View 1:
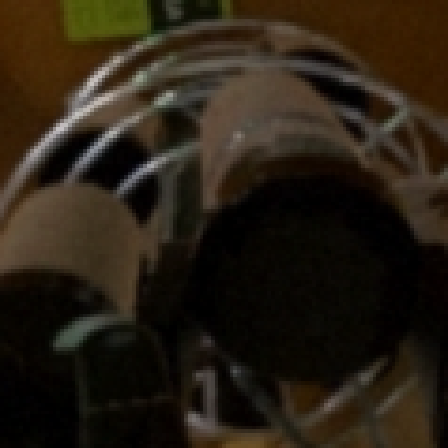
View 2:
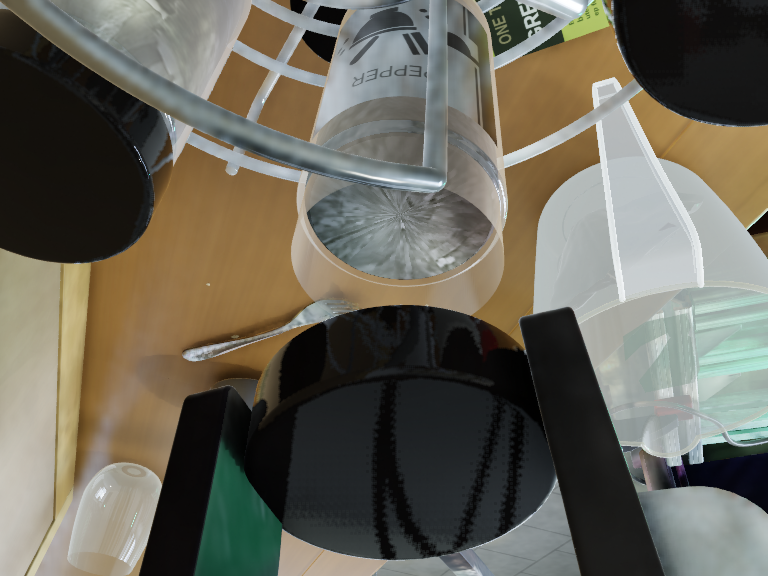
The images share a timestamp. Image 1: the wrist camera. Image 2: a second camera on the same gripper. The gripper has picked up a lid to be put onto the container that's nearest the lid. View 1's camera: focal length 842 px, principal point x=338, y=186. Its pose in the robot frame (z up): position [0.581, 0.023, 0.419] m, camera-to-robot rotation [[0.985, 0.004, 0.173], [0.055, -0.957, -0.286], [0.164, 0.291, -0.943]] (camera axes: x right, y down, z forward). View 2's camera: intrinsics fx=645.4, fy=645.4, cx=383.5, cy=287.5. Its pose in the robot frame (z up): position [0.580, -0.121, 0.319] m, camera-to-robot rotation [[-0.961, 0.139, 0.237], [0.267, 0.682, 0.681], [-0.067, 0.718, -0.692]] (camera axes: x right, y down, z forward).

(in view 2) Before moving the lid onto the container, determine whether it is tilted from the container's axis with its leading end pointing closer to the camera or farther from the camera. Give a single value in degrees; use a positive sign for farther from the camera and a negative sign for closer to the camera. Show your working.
Leading end at x=399, y=412
10 mm back along its center line: x=402, y=467
If it were straight, that would be at x=396, y=471
The difference has a component of 4.3 px closer to the camera
At about 3.41 px/mm, that's 4.3 / 3.41 = 1.3 mm
Its back end leans asin(1.3 / 10) = 7° that way, so its leading end points farther from the camera
Final answer: 7
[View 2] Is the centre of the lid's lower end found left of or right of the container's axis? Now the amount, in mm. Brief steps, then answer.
Leading end at x=399, y=412, container at x=400, y=216
Gap along the axis ≈ 45.7 mm
Pushed straight on, it lands at x=410, y=222
Its miss has a component of 10.6 px right
Scale that way ≈ 4.91 px/mm
Offset = 10.6 / 4.91 = 2.2 mm
Final answer: Right, 2.2 mm
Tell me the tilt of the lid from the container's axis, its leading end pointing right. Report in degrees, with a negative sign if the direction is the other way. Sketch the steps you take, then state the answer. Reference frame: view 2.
Leading end at x=399, y=412
10 mm back along its center line: x=402, y=467
If it were straight, that would be at x=396, y=471
The difference has a component of 5.6 px right
At about 6.94 px/mm, that's 5.6 / 6.94 = 0.8 mm
Its back end leans asin(0.8 / 10) = 5° that way, so its leading end points left
Final answer: -5
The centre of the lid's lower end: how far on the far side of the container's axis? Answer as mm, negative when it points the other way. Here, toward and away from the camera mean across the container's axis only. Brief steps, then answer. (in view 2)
View 2: leading end at x=399, y=412, container at x=400, y=216
View 1: leading end at x=307, y=256, container at x=290, y=197
Let g be the gap along the axis, d the offset away from view 2's camera, and s the offset to the right in view 2
s ≈ 2.2 mm
In view 2 it looks 30.3 mm out along the axis: 0.64 g + 0.77 d - 0.01 s = 30.3
In view 1 it looks 12.4 mm out along the axis: 0.32 g - 0.74 d - 0.59 s = 12.4
Solving: g = 45.8 mm, d = 1.3 mm
Final answer: 1.3
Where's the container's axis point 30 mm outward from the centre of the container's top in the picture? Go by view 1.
x=305, y=238
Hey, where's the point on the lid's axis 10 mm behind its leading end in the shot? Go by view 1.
x=308, y=280
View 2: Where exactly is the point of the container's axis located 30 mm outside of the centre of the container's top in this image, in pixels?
x=391, y=329
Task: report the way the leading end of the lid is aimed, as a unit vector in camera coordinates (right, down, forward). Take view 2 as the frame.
[-0.02, -0.63, 0.78]
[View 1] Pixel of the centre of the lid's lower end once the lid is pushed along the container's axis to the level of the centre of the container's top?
x=284, y=189
